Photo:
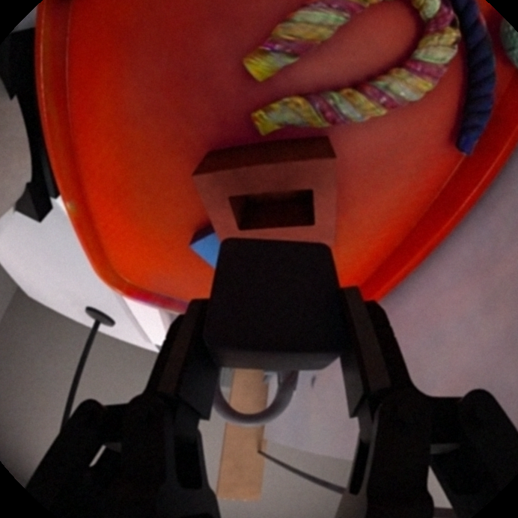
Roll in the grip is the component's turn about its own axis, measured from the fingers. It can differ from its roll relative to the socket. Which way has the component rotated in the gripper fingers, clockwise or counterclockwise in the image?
Clockwise
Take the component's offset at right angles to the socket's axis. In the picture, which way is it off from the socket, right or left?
right
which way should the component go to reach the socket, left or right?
left
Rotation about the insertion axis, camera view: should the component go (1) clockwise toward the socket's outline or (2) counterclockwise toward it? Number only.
2
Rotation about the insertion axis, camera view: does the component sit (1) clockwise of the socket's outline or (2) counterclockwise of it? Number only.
1
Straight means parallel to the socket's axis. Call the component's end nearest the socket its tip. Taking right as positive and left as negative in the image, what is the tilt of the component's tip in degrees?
-5°
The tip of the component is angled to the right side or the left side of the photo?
It is angled to the left side.
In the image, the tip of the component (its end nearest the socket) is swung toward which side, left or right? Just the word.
left
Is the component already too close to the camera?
Yes
